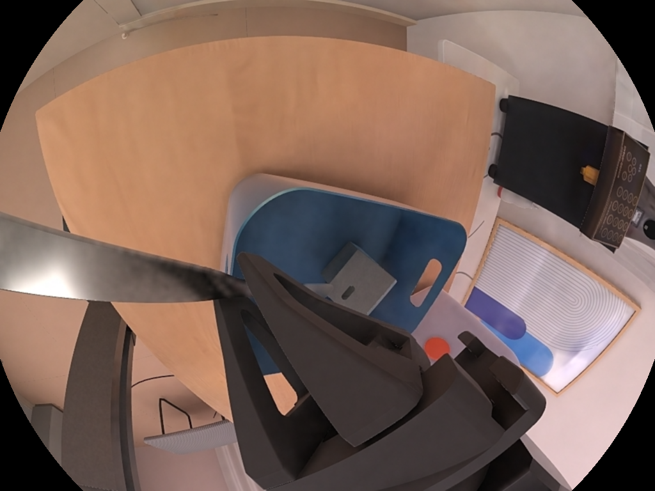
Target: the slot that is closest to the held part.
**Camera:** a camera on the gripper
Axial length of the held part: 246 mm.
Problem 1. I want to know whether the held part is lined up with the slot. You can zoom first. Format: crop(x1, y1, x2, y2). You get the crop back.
crop(290, 240, 390, 340)
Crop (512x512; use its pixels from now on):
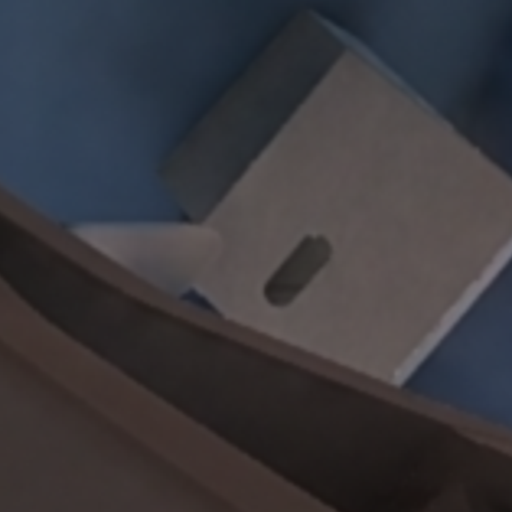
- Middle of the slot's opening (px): (297, 270)
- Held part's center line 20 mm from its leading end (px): (158, 264)
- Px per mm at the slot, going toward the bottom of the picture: 5.3
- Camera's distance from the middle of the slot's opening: 22.9 cm
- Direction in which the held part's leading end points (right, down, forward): [0.32, 0.19, 0.93]
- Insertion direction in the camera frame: [0.30, 0.20, 0.93]
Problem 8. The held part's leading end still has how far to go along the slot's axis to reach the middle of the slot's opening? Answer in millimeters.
Can't tell exactly when looking along the axis: about 26 to 50 mm. A side view would settle it.
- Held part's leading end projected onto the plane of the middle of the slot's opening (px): (254, 267)
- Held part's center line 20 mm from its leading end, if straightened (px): (160, 262)
